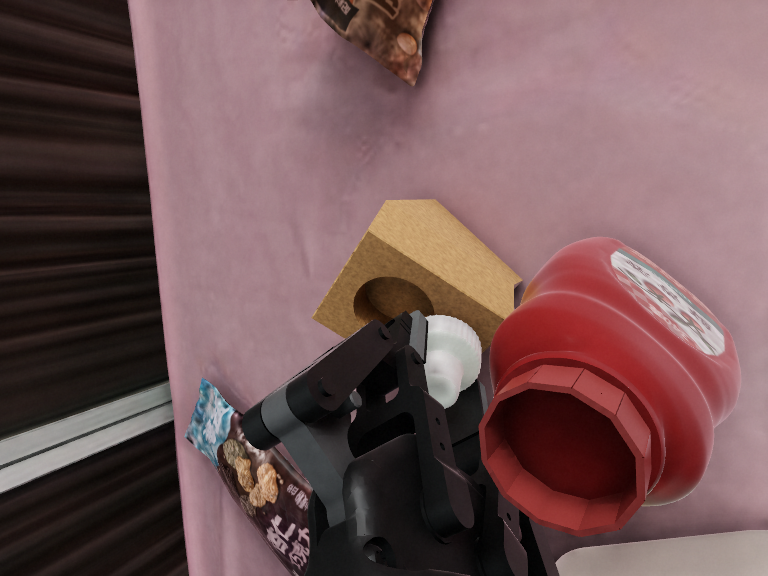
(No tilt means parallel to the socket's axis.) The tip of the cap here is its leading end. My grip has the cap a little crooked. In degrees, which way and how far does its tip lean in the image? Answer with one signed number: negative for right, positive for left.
3.0°
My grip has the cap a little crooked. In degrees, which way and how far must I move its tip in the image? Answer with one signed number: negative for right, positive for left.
-3.0°
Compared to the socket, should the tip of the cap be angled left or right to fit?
Right.
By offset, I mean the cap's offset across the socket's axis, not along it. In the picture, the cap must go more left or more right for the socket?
More left
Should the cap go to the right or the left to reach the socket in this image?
The left
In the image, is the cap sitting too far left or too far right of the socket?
Right
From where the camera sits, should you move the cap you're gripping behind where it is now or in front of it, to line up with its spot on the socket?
In front
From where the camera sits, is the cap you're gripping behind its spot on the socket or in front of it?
Behind
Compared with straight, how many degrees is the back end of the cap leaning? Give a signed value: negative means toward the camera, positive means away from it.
-3.8°
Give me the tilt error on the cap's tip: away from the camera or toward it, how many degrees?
Away from the camera, 3.8°
